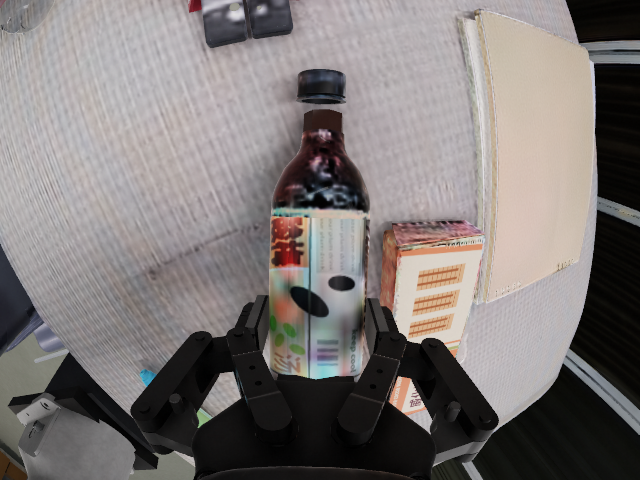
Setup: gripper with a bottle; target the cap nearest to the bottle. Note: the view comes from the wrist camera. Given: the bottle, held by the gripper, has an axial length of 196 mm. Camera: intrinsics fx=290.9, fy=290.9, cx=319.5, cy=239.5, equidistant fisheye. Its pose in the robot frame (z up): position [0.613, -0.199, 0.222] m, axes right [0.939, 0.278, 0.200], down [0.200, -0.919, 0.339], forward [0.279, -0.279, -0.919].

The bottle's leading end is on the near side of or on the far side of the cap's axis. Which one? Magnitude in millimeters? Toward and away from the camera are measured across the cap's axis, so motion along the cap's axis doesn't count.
Can't tell exactly from this view: somewhere between 10.0 mm to the near side and 10.0 mm to the far side. I'd look again from closer, or from another side.
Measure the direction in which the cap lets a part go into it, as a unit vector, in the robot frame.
[-0.25, 0.97, -0.01]
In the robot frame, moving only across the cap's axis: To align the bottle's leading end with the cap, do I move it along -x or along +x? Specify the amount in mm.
-x, 2.7 mm
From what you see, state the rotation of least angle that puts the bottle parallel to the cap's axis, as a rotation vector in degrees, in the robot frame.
[14, 4, 3]
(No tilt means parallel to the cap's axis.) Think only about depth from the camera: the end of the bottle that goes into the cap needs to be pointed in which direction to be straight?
Toward the camera
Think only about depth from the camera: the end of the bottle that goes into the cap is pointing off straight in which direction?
Away from the camera
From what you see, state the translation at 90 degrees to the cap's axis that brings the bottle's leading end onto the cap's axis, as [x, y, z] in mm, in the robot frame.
[-2.7, -0.7, 2.8]
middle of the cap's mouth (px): (321, 101)
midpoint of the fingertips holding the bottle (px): (317, 311)
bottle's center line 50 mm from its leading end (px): (321, 193)
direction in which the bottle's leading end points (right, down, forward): [0.03, -1.00, -0.09]
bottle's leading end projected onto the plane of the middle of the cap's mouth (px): (324, 102)
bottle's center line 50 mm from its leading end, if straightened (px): (321, 192)
